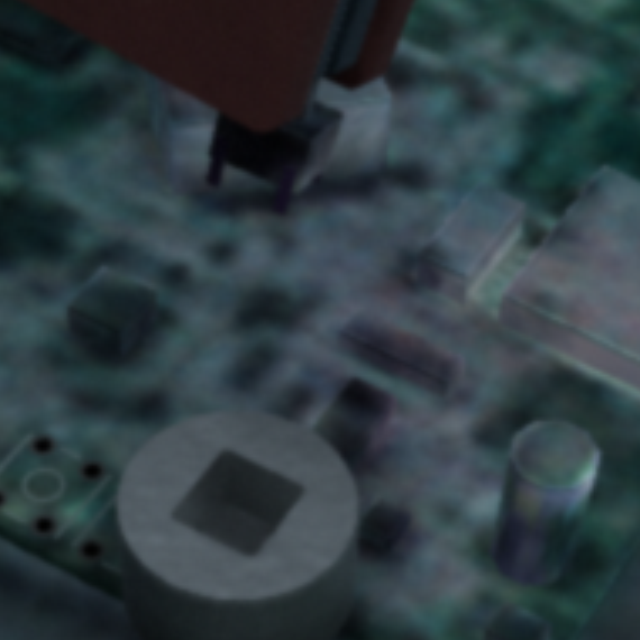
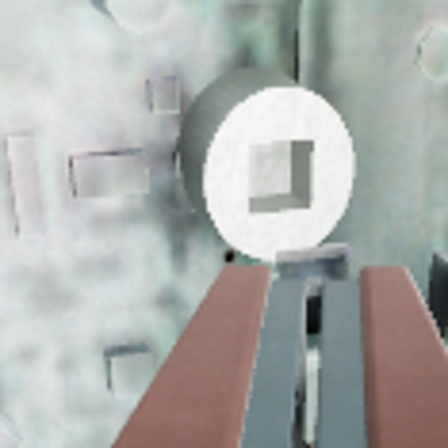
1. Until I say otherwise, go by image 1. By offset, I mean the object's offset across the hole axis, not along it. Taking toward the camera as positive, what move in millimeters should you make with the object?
6.2 mm
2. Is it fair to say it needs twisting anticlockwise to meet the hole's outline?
No
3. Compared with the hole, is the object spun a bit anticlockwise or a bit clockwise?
anticlockwise
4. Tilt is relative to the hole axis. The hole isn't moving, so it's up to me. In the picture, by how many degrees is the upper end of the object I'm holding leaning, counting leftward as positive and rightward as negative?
-14°
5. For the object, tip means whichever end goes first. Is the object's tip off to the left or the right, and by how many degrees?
The left, 14°
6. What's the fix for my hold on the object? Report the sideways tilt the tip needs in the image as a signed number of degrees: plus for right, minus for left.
14°
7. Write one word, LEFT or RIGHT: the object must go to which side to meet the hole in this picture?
LEFT
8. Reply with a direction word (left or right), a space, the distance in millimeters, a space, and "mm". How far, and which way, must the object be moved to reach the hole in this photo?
left 1.8 mm
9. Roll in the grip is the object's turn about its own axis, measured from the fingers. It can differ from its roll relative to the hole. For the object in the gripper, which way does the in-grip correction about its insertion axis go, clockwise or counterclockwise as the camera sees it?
clockwise
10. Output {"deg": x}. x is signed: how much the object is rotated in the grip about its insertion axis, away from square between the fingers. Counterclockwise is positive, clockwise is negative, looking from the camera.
{"deg": 8}
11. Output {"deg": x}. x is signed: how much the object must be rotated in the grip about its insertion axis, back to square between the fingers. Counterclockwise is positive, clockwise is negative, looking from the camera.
{"deg": -8}
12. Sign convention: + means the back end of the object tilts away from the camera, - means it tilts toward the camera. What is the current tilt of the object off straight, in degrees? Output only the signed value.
+19
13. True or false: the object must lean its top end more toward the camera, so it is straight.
True
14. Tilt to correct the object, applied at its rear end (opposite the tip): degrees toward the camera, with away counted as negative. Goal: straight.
19°
